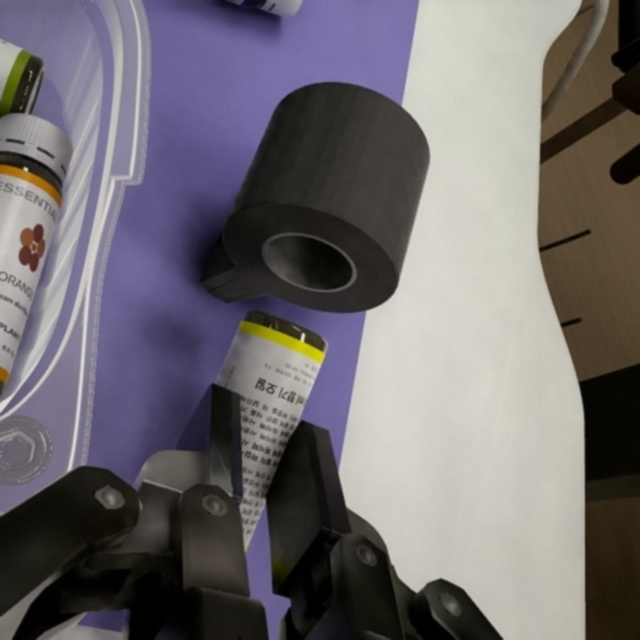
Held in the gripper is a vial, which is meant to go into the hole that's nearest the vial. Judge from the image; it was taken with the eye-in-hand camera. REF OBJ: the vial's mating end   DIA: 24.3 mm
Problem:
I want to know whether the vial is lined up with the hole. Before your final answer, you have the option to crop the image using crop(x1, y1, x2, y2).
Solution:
crop(80, 110, 430, 460)
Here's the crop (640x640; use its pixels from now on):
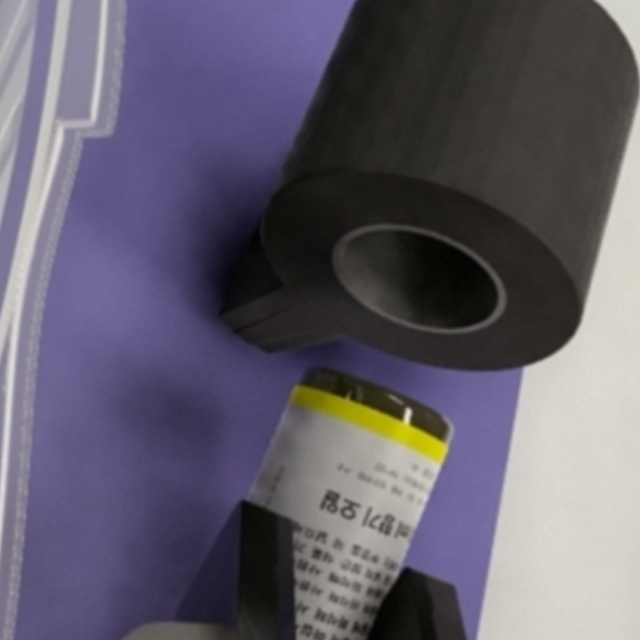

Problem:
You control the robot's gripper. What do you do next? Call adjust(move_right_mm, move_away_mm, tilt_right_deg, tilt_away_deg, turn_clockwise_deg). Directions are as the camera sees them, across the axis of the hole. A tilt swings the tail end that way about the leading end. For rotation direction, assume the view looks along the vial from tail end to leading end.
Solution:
adjust(-0.2, 0.2, 3, -20, 0)

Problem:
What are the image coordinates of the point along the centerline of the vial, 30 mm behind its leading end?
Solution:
(302, 589)

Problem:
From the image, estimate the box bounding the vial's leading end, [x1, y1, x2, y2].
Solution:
[305, 362, 455, 425]

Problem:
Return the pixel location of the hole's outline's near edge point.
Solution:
(433, 237)

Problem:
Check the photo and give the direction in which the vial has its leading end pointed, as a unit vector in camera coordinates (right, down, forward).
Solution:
[0.37, -0.92, 0.14]

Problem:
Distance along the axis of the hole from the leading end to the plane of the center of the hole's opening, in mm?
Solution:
20.6 mm

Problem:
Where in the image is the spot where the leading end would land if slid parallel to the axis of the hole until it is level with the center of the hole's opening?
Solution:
(420, 281)

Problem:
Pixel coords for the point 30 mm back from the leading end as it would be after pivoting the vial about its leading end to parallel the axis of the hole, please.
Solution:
(315, 584)

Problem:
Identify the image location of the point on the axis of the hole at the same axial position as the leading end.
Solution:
(379, 395)

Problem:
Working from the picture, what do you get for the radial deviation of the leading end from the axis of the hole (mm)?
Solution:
0.3 mm
